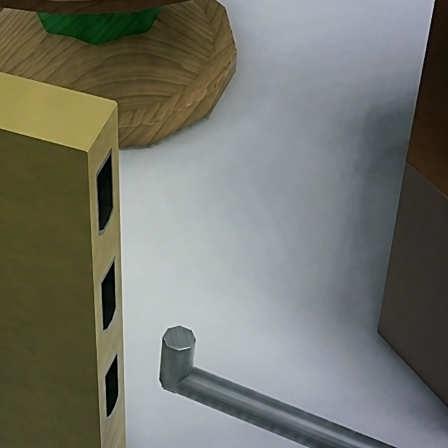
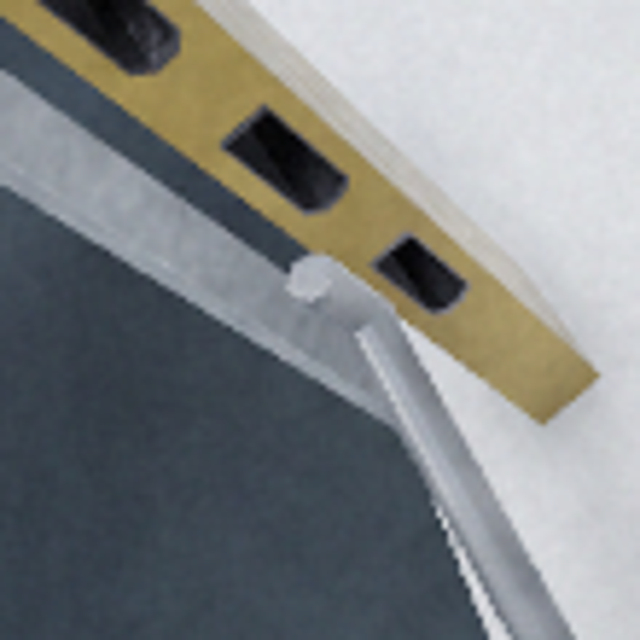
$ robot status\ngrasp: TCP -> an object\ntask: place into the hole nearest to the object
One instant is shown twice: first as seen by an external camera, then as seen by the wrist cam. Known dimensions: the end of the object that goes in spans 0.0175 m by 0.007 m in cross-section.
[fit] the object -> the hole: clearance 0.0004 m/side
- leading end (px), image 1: (163, 355)
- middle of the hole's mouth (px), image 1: (108, 298)
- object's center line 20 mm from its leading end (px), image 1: (243, 388)
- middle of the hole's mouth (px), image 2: (290, 166)
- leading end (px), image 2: (338, 286)
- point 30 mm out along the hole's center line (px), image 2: (379, 300)
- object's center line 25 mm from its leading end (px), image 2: (408, 416)
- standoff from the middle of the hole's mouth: 15.7 mm
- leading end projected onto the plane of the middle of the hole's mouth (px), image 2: (295, 219)
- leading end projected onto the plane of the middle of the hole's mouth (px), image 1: (100, 336)
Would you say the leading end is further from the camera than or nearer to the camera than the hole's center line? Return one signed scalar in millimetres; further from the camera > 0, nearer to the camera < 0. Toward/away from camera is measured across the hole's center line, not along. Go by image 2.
8.7
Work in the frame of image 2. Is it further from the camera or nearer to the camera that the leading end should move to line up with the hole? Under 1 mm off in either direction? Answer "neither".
nearer
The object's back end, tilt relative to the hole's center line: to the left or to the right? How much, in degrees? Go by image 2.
3° left
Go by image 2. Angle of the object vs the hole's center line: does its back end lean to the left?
yes
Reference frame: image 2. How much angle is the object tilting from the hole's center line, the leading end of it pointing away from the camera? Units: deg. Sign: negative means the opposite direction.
-4
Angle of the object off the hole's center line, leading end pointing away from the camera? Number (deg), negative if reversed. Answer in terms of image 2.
-4
